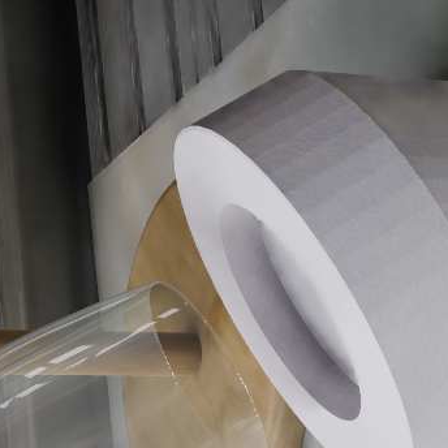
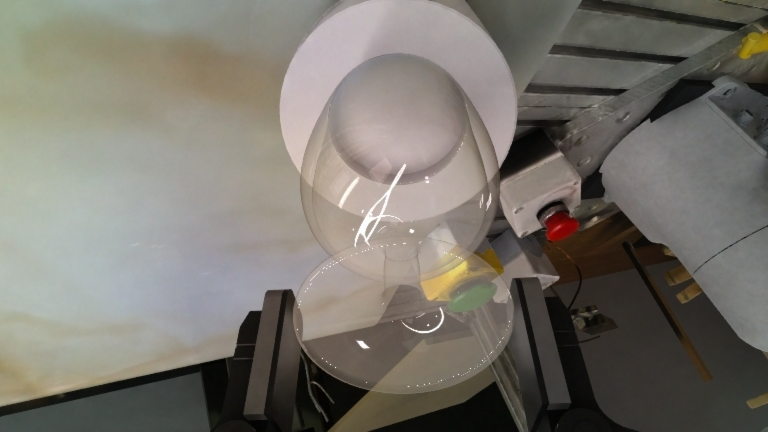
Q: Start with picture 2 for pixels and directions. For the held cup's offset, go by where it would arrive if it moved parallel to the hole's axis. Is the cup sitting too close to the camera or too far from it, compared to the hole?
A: Too close
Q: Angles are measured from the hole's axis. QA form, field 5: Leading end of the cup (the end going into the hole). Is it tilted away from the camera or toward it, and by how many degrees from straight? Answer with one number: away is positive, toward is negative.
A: -2.5°
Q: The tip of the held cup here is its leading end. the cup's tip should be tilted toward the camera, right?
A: no
